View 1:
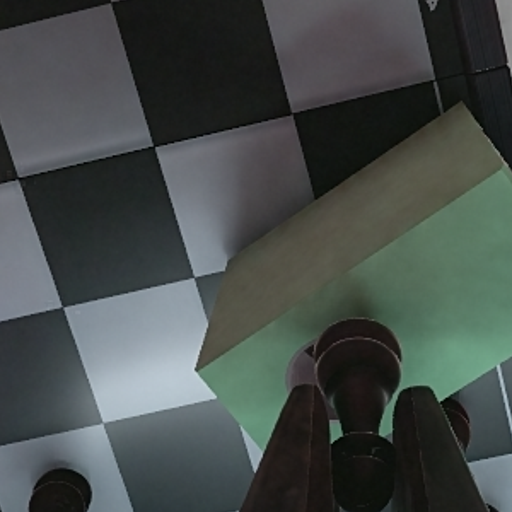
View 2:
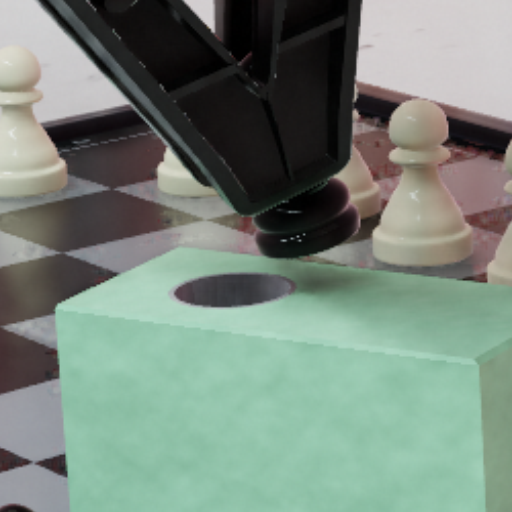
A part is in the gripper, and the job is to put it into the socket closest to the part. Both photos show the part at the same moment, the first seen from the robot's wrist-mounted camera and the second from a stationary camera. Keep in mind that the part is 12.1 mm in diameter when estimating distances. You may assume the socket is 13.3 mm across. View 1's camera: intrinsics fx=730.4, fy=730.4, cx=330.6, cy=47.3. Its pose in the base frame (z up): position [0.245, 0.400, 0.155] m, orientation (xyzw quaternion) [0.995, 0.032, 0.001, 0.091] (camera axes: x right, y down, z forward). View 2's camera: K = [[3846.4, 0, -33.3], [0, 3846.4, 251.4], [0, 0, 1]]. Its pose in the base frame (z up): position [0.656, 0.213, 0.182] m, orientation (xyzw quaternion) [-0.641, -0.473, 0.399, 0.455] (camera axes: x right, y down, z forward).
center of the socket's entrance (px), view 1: [334, 380]
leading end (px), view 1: [357, 349]
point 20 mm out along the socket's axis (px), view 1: [334, 483]
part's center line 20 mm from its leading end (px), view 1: [362, 484]
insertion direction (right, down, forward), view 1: [0.00, -0.18, 0.98]
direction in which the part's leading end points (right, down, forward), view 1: [0.00, -0.39, 0.92]
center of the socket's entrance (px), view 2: [232, 290]
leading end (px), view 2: [309, 238]
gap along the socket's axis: 5.6 mm
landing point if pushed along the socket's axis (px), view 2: [312, 285]
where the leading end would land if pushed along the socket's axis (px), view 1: [356, 327]
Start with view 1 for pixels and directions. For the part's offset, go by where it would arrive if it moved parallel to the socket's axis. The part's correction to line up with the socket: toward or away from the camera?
Away
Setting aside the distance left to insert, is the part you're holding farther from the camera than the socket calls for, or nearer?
Nearer
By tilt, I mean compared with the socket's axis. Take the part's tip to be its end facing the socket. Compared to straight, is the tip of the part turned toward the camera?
Yes
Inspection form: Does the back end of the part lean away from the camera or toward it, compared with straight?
The back end leans 12° away from the camera.
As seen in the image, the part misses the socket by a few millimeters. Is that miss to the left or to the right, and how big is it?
To the right, 3.4 mm
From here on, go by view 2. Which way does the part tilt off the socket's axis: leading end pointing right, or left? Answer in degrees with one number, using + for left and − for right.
-12
